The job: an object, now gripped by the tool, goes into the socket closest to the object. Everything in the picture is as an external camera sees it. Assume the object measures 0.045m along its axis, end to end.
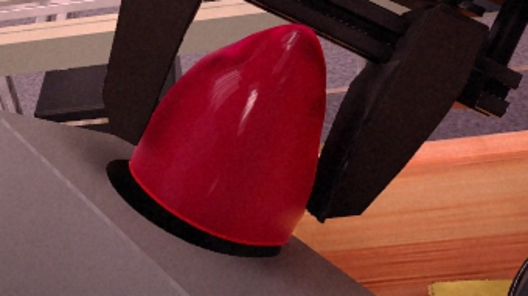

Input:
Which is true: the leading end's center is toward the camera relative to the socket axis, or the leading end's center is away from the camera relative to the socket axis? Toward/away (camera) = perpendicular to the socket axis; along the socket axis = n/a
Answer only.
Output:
away
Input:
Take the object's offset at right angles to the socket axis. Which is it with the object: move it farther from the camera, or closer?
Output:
Move it closer to the camera, 3.7 mm.
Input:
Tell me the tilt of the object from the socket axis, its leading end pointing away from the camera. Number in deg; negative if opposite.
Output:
1
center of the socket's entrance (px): (191, 207)
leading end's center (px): (206, 199)
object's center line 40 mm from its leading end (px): (285, 42)
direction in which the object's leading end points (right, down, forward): [-0.43, 0.89, 0.13]
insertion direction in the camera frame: [-0.42, 0.90, 0.11]
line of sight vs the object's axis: 75 degrees
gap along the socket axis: 2.2 mm
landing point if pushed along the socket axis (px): (202, 208)
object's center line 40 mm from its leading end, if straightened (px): (283, 42)
